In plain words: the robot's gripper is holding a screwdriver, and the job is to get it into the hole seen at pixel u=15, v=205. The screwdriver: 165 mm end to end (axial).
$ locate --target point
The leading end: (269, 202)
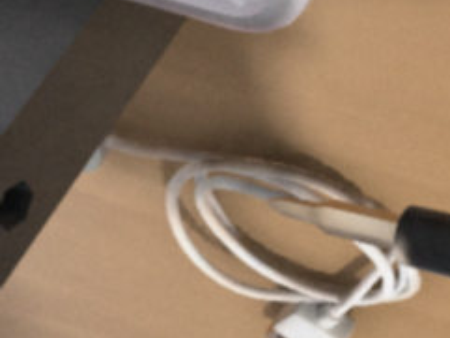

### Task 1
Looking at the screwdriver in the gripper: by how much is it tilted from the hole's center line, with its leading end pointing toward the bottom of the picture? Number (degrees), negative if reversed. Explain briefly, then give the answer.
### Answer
Leading end at (269, 202)
20 mm back along its center line: (418, 237)
If it were straight, that would be at (421, 246)
The difference has a component of 7.3 px toward the top of the picture
At about 8.75 px/mm, that's 7.3 / 8.75 = 0.8 mm
Its tail end leans asin(0.8 / 20) = 2° that way, so its leading end points toward the bottom of the picture
Final answer: 2
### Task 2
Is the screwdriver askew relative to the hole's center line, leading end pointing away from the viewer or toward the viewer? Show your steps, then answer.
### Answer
If it were straight, the screwdriver would be seen about 65° from end-on
It's seen about 60° from end-on
Its tail end leans 65 - 60 = 5° toward the viewer, so its leading end points away from the viewer
Final answer: away
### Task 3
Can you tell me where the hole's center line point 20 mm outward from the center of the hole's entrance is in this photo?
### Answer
(148, 247)
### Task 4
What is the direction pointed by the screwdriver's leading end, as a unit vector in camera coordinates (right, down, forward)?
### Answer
[-0.92, -0.17, 0.36]
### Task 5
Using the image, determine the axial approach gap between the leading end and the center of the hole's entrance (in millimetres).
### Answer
33.6 mm
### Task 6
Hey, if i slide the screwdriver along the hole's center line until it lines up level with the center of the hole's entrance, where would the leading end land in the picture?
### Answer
(40, 135)
